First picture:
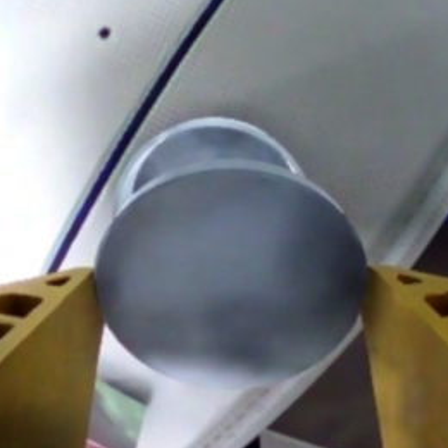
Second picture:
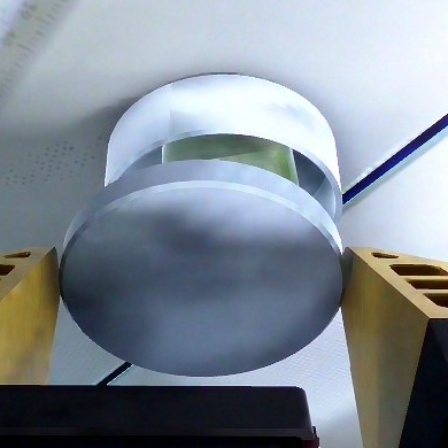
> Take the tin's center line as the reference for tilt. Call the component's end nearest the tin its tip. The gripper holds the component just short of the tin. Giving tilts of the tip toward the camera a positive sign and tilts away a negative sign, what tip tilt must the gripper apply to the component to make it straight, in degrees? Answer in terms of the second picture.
+8°
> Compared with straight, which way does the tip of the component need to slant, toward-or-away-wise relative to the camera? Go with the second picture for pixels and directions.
Toward the camera
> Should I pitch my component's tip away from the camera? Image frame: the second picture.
No.
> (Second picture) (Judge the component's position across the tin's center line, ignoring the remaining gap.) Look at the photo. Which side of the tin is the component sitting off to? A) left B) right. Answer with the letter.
A
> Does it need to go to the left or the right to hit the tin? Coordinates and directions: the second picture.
right
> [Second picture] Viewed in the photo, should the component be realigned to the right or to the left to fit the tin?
Right
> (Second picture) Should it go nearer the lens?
No
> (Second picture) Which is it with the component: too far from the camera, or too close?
Too close to the camera, 9 mm.
